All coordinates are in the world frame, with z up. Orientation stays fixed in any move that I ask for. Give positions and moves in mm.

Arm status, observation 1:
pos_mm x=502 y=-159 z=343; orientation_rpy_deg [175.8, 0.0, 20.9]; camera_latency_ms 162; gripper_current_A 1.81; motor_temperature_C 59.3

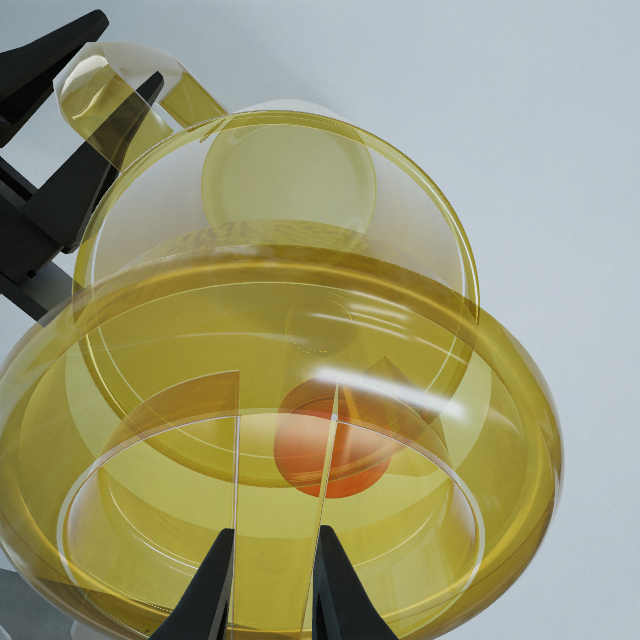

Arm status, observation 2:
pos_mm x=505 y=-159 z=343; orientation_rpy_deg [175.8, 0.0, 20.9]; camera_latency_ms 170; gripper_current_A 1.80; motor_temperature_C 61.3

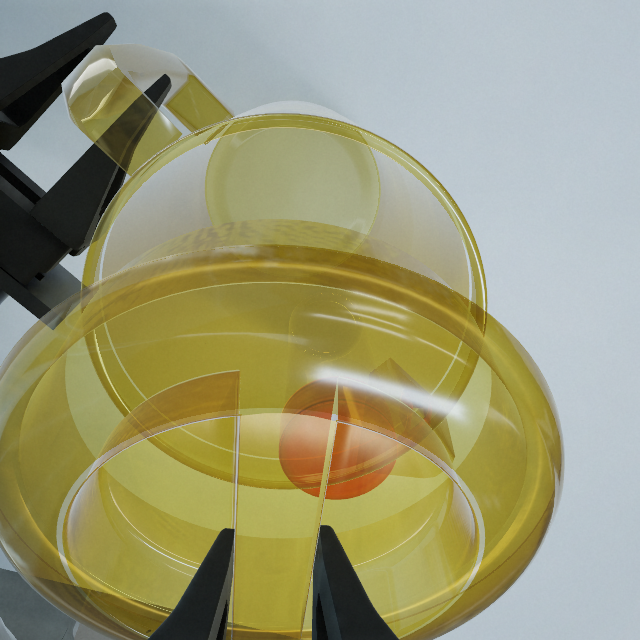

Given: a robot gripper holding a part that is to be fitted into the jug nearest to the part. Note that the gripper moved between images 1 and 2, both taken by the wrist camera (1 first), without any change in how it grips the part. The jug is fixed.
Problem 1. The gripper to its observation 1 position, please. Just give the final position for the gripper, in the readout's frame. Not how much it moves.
x=502 y=-159 z=343
